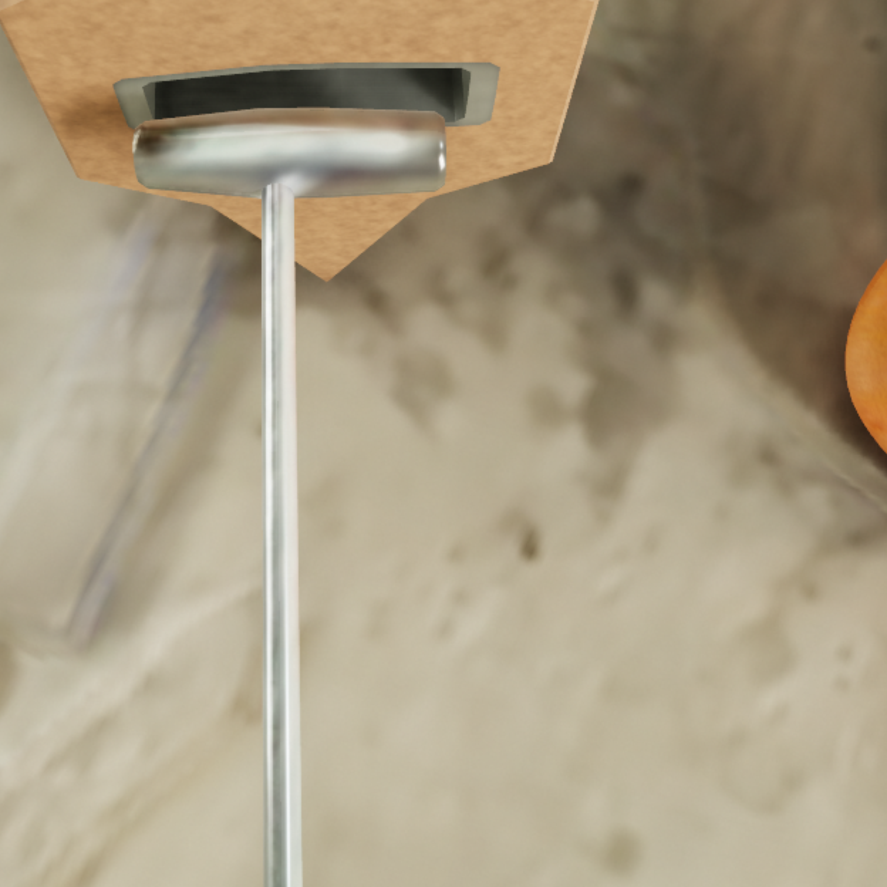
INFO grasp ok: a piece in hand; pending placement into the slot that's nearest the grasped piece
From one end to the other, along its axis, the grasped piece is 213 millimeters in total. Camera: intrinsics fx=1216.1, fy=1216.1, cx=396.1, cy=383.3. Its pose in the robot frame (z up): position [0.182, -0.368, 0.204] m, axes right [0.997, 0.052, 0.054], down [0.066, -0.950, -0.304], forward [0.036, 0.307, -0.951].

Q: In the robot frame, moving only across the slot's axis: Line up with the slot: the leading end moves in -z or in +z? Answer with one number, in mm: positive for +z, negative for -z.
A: -4.6
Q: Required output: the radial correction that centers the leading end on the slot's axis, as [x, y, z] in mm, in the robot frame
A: [2.2, 0.2, -4.6]
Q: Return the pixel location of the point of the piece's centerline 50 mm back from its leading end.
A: (298, 501)
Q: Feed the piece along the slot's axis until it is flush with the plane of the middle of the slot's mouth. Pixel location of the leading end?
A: (290, 82)
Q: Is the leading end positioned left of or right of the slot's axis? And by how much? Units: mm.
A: left, 2.3 mm
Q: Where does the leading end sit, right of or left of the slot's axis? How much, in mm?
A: left, 2.3 mm
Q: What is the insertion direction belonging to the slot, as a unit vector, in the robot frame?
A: [-0.10, 1.00, 0.00]
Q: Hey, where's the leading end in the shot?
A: (291, 113)
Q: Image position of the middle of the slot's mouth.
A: (308, 100)
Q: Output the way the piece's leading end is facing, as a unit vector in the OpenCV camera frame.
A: [-0.04, -0.95, 0.31]
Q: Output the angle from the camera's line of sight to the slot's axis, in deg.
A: 59.2°
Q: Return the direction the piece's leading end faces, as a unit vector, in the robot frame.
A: [-0.09, 1.00, -0.01]
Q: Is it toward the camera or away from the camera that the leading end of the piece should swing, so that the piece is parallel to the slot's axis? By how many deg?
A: toward, 0.6°
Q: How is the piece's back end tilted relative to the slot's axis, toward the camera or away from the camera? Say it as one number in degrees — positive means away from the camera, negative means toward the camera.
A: -0.6
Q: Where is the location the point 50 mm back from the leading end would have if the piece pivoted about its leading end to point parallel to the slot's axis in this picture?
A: (300, 502)
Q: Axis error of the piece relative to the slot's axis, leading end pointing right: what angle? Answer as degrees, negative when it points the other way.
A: 0.2
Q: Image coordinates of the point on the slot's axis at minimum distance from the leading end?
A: (309, 131)
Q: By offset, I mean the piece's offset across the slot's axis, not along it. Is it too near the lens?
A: Yes
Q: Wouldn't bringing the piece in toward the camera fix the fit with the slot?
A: No
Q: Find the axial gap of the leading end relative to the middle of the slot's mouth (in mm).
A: 4.5 mm
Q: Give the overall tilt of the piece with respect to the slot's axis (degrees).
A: 0.6°
